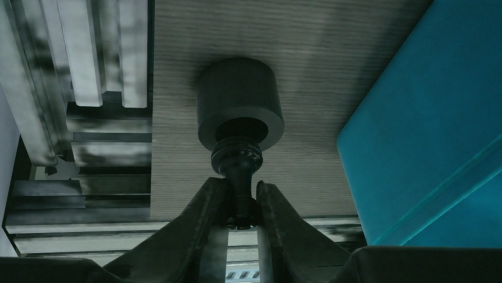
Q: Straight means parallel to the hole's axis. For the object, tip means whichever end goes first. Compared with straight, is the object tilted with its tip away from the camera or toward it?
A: It's tilted with its tip away from the camera.
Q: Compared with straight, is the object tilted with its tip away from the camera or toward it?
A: It's tilted with its tip away from the camera.
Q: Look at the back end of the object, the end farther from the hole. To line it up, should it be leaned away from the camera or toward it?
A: Away
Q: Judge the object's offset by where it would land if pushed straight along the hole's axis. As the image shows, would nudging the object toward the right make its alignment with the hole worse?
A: No
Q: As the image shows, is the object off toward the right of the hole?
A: No
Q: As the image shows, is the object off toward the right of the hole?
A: No
